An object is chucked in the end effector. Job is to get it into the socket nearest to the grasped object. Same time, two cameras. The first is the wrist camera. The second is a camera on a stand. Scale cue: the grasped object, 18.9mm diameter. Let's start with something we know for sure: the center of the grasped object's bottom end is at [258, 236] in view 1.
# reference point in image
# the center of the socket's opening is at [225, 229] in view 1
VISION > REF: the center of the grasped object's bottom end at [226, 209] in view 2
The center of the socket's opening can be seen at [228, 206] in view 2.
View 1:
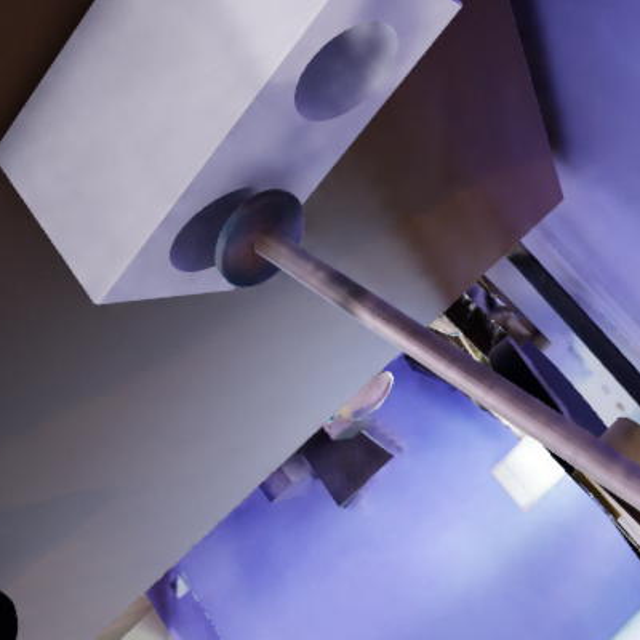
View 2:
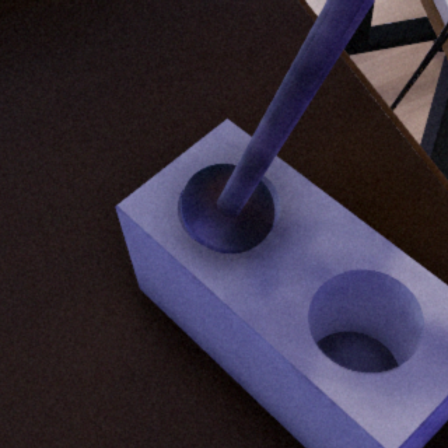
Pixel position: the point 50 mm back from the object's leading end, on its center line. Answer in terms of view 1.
[479, 381]
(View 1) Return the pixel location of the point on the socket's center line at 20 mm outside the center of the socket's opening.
[290, 311]
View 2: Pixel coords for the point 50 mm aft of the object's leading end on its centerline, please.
[311, 67]
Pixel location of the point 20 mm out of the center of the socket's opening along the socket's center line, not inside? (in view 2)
[224, 144]
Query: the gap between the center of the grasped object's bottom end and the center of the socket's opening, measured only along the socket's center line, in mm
4.4 mm
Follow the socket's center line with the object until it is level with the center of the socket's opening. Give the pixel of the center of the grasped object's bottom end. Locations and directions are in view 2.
[227, 221]
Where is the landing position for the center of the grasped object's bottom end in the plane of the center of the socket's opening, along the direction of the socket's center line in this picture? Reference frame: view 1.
[244, 219]
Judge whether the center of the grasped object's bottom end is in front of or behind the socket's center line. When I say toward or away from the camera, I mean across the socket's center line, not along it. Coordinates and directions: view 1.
Behind
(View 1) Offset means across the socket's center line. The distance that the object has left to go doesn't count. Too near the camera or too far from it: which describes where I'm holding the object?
Too far from it.
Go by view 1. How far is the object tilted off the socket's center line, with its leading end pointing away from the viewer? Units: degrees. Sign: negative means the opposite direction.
14
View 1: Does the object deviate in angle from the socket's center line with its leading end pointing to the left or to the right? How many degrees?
Left, 13 degrees
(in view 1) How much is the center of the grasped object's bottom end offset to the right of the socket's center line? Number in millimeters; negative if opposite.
3.7
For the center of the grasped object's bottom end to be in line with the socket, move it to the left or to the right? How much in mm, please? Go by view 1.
Left, 3.7 mm
